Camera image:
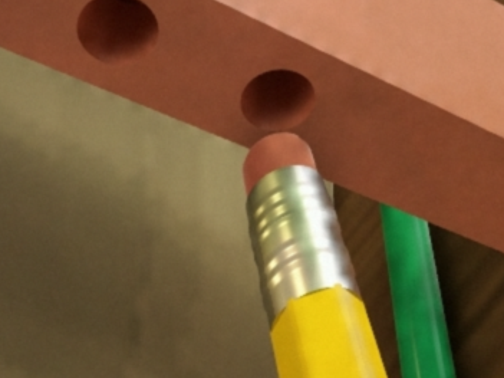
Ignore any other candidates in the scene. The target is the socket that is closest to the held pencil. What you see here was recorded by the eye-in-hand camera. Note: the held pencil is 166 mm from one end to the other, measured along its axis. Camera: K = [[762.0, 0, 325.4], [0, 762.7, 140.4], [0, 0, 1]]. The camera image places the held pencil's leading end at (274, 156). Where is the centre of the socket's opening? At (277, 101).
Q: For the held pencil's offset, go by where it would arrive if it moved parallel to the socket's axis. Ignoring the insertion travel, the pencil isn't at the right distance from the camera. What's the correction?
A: Move it farther from the camera.
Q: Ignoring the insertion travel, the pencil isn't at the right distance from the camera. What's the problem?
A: It's too close to the camera.
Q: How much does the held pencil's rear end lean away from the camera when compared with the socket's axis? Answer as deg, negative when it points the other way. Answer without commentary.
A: -3
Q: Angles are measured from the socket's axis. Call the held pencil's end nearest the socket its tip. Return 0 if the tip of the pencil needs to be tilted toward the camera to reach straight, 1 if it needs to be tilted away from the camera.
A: 0
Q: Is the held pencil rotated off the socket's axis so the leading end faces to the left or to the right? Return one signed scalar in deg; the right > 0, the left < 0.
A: -11
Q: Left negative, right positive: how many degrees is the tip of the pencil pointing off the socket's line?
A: -11°
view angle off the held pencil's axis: 42 degrees
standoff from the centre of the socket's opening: 11 mm
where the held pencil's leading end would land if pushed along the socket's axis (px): (277, 81)
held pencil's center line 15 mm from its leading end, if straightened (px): (269, 291)
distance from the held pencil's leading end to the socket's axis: 3 mm
